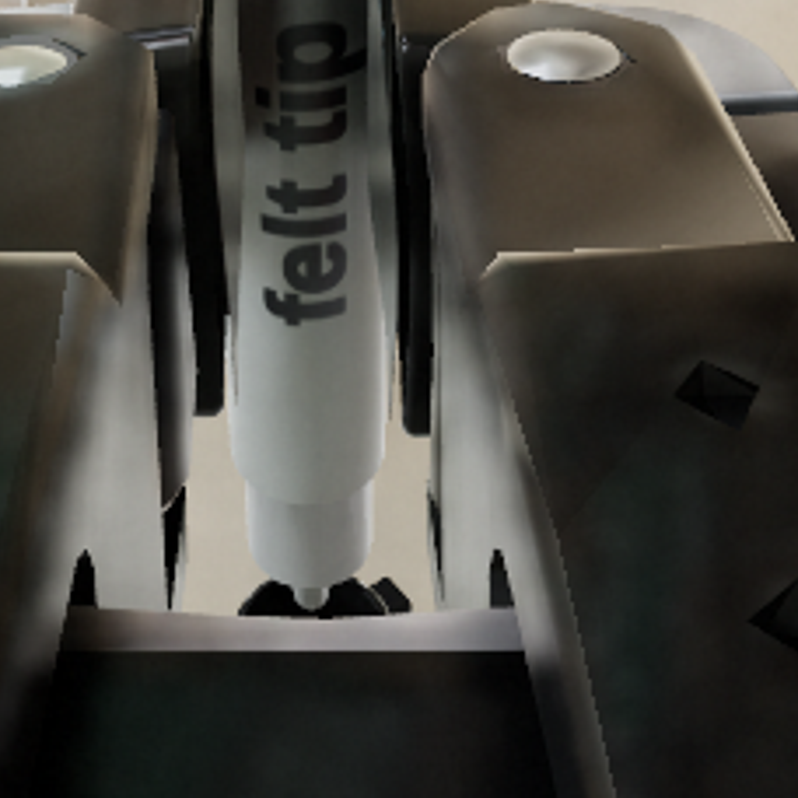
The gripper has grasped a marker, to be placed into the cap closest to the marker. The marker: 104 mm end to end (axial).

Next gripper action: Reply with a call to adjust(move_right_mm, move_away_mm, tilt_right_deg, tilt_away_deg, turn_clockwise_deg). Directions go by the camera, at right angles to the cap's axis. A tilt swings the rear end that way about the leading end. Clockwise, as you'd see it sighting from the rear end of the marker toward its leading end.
adjust(0.2, 0.0, 0, 0, 0)
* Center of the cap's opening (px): (313, 630)
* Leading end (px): (311, 602)
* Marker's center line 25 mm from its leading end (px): (306, 361)
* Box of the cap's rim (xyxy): [243, 571, 385, 693]
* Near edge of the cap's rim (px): (314, 694)
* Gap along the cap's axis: 3.2 mm
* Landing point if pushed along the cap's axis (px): (311, 630)
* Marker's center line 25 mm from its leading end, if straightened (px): (309, 361)
